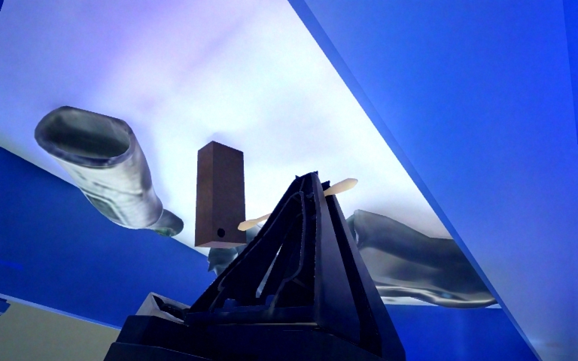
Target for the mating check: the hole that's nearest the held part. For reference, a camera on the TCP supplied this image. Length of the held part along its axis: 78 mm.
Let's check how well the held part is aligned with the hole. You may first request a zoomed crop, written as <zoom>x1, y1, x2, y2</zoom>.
<zoom>200, 180, 300, 280</zoom>
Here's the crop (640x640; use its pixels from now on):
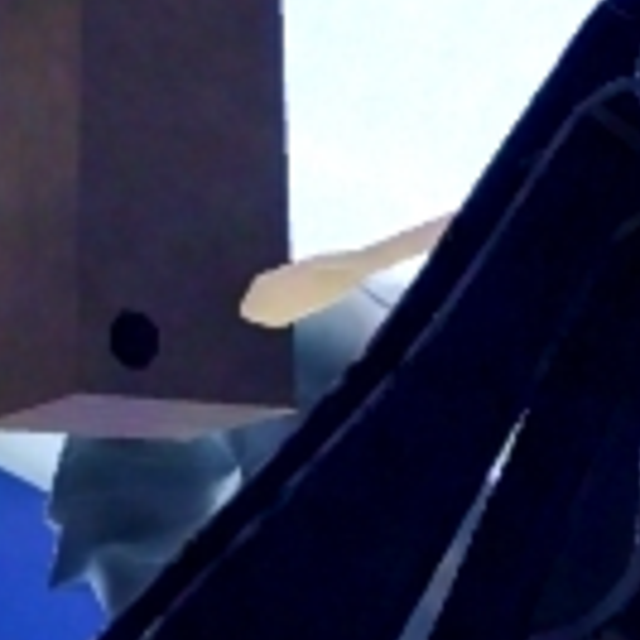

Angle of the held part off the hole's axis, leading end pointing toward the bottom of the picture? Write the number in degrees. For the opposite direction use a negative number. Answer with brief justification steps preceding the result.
Leading end at (246, 310)
20 mm back along its center line: (399, 248)
If it were straight, that would be at (396, 261)
The difference has a component of 11.6 px toward the top of the picture
At about 11.86 px/mm, that's 11.6 / 11.86 = 1.0 mm
Its tail end leans asin(1.0 / 20) = 3° that way, so its leading end points toward the bottom of the picture
Final answer: 3

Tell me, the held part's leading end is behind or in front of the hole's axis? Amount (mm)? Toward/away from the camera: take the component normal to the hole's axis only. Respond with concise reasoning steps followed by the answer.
Leading end at (246, 310), hole at (134, 339)
Gap along the axis ≈ 14.1 mm
Pushed straight in, it lands at (153, 340)
Its miss has a component of 18.3 px away from the viewer
Scale that way ≈ 8.65 px/mm
Offset = 18.3 / 8.65 = 2.1 mm
Final answer: Behind, 2.1 mm

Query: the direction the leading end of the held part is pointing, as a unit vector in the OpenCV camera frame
[-0.75, 0.36, 0.56]

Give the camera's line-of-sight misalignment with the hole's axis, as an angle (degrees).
37°

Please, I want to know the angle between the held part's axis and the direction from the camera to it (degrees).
43°

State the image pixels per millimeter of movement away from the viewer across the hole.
8.7

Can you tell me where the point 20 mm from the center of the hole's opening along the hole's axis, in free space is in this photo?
(269, 295)
